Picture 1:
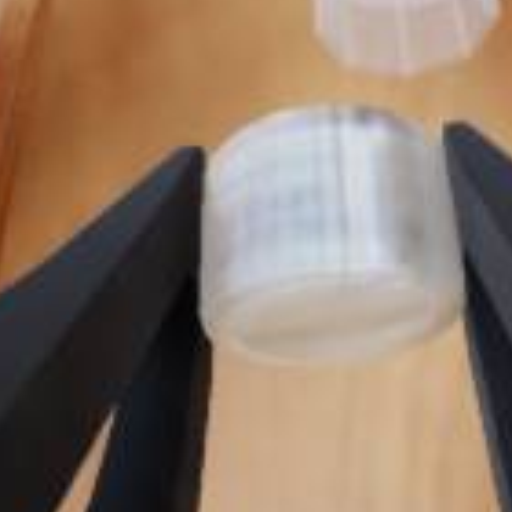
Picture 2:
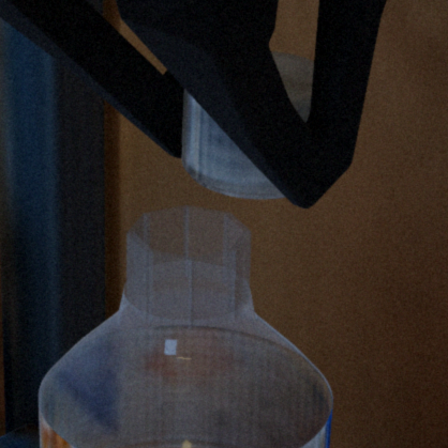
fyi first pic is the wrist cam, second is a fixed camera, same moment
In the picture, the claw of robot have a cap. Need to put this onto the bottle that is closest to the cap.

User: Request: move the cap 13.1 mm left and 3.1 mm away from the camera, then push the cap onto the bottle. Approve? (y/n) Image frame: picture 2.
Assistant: Yes. It's already straight, so go ahead.

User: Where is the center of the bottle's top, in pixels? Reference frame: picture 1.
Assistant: (408, 25)

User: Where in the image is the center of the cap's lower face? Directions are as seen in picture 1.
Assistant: (326, 162)

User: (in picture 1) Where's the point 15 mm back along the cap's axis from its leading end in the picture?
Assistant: (333, 285)

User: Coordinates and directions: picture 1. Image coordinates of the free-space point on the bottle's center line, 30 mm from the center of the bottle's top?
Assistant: (442, 250)

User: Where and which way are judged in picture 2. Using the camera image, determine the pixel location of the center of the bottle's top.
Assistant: (189, 231)

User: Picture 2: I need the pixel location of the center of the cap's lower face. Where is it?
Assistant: (258, 170)

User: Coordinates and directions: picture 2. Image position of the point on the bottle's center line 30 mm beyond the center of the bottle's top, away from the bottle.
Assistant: (191, 90)

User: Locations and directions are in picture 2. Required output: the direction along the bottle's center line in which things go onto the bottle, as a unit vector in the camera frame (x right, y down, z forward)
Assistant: [0.01, 0.89, 0.46]

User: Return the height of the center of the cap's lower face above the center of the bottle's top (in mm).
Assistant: 15.0 mm

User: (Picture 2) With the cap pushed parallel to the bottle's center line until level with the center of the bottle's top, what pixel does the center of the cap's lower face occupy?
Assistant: (256, 240)

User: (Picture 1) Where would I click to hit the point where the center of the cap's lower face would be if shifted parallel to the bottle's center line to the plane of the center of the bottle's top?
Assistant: (320, 61)
